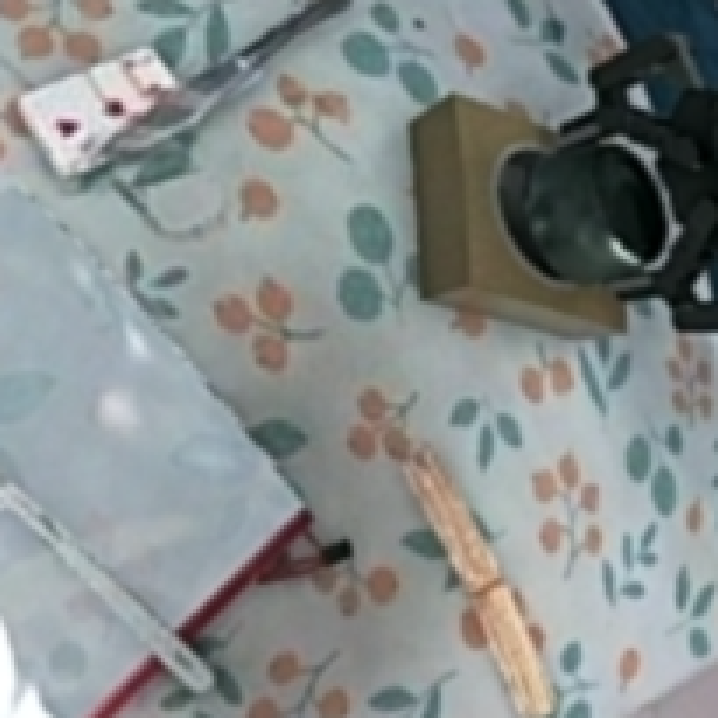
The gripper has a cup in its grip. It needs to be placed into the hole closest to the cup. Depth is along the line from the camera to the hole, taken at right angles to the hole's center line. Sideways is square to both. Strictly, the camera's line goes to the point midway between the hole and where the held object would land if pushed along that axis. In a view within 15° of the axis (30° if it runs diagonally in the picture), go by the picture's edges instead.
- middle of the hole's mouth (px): [549, 214]
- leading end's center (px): [572, 219]
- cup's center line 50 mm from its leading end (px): [634, 201]
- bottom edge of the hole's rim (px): [576, 279]
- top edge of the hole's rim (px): [520, 149]
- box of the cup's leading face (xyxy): [523, 152, 616, 287]
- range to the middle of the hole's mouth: 51.2 cm
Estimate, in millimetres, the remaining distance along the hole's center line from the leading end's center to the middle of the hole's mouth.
Unclear at this size: probably 0 to 28 mm. A closer look would help.
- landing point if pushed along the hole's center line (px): [559, 223]
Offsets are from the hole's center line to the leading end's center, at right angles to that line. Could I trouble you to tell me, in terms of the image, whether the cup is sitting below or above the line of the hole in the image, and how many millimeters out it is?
Below, 6.7 mm
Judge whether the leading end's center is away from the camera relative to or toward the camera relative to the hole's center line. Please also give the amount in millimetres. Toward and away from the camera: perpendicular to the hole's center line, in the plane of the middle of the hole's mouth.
Unclear from this view: probably between 1.0 mm away and 15.0 mm away. I'd look again from closer, or from another side.
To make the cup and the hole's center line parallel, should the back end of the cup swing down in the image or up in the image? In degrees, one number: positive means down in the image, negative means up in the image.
-1
